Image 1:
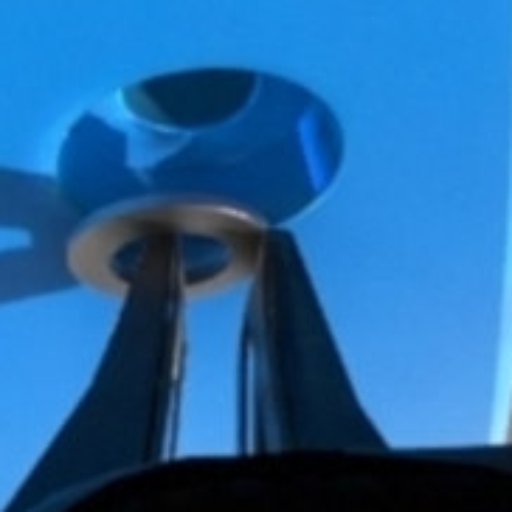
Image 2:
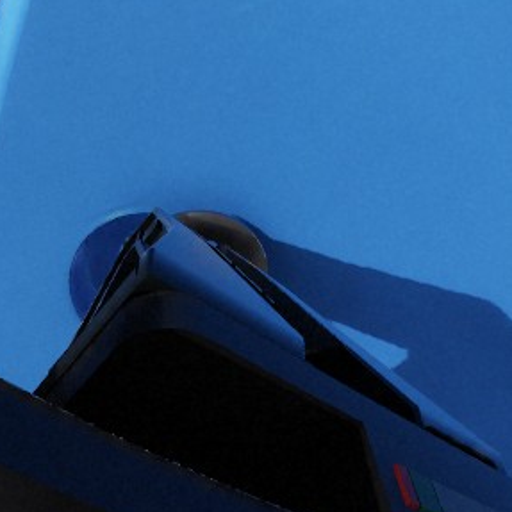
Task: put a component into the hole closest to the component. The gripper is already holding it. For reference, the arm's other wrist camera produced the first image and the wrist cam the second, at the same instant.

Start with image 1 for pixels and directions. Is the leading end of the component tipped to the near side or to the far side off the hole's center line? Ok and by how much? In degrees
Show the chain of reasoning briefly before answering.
If it were straight, the component would be seen about 58° from end-on
It's seen about 62° from end-on
Its back end leans 62 - 58 = 4° to the far side, so its leading end points to the near side
So: Near side, 4°

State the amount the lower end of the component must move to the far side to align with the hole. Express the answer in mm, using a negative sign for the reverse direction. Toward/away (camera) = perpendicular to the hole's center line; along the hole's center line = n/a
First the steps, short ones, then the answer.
Image 1: leading end at (169, 245), hole at (201, 169)
Image 2: leading end at (200, 271), hole at (152, 291)
Let g be the gap along the axis, d the offset away from image 1's camera, and s the offset to the right in image 1
s ≈ -5.9 mm
In image 1 it looks 10.5 mm out along the axis: 0.8 g + 0.6 d + 0.02 s = 10.5
In image 2 it looks -7.2 mm out along the axis: 0.51 g - 0.82 d - 0.24 s = -7.2
Solving: g = 3.7 mm, d = 12.8 mm
So: -12.8
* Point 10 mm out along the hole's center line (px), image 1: (210, 229)
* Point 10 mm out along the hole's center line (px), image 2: (146, 314)
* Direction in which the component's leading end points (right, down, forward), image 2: [-0.01, -0.38, 0.92]
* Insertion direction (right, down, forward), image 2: [0.04, -0.42, 0.91]
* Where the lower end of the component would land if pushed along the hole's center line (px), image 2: (201, 264)
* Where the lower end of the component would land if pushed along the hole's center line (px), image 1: (166, 224)

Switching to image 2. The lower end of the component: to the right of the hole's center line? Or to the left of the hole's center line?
Right

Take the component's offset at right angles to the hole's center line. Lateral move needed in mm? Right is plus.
-10.0 mm
